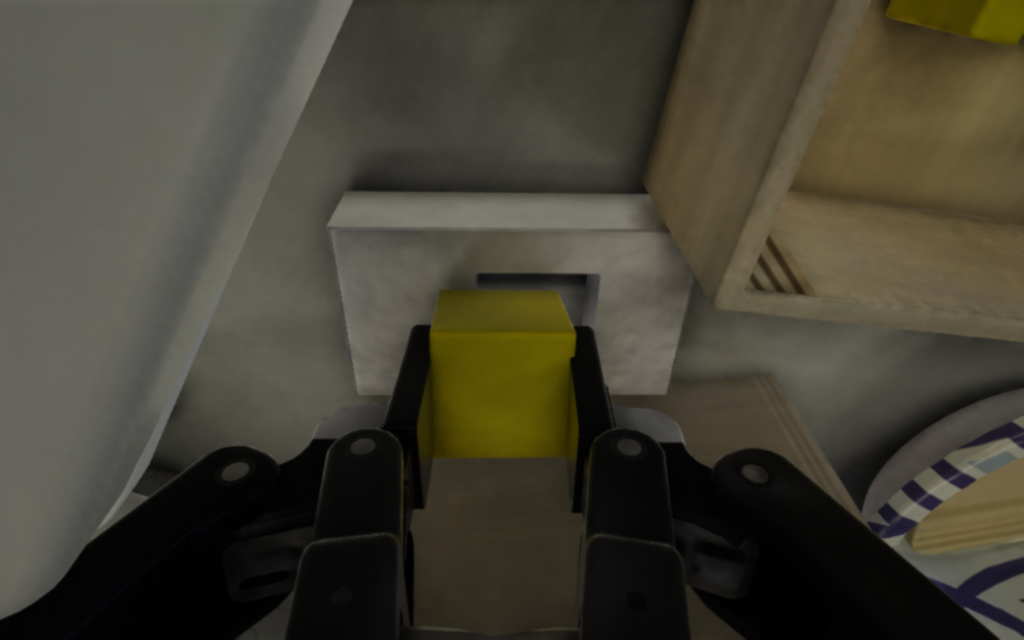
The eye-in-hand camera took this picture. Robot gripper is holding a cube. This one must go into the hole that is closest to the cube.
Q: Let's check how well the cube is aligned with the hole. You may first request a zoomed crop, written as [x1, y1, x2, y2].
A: [270, 210, 600, 540]
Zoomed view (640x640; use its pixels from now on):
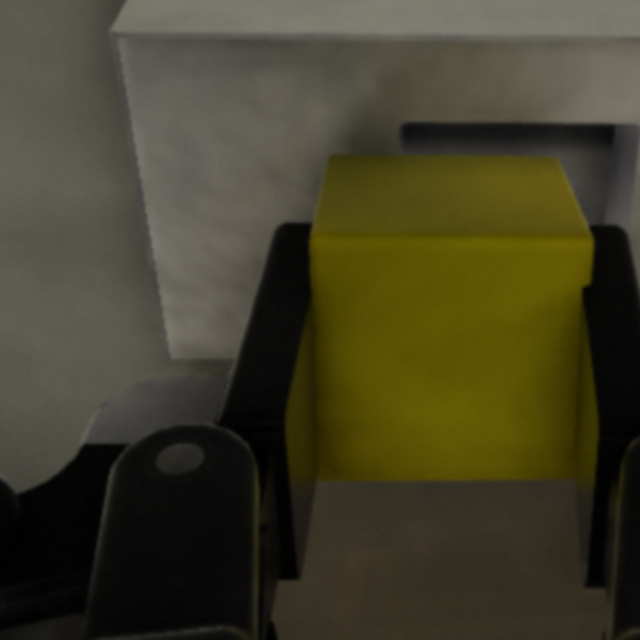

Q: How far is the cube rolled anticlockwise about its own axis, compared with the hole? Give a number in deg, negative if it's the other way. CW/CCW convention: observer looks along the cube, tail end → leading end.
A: -1

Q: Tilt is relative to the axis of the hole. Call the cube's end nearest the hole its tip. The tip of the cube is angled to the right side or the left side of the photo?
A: It is angled to the left side.

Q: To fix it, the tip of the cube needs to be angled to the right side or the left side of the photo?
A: It needs to be angled to the right side.

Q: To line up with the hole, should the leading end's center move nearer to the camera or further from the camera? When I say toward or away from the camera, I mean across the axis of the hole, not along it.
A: nearer

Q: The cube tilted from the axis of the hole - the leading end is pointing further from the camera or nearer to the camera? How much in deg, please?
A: further, 14 deg

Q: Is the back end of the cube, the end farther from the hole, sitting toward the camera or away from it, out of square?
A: Toward the camera

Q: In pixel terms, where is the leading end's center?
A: (441, 261)

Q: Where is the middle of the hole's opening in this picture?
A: (515, 223)

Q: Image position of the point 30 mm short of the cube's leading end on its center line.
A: (450, 364)

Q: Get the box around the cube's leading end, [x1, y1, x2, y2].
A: [326, 151, 559, 362]

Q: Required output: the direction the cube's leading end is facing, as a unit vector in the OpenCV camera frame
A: [-0.06, -0.34, 0.94]

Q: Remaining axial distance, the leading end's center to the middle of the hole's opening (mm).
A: 6.0 mm

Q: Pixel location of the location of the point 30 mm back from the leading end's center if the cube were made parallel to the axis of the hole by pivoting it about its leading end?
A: (444, 420)

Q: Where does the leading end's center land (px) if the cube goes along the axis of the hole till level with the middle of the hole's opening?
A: (441, 235)

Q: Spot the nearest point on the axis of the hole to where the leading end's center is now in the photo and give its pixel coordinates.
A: (518, 248)
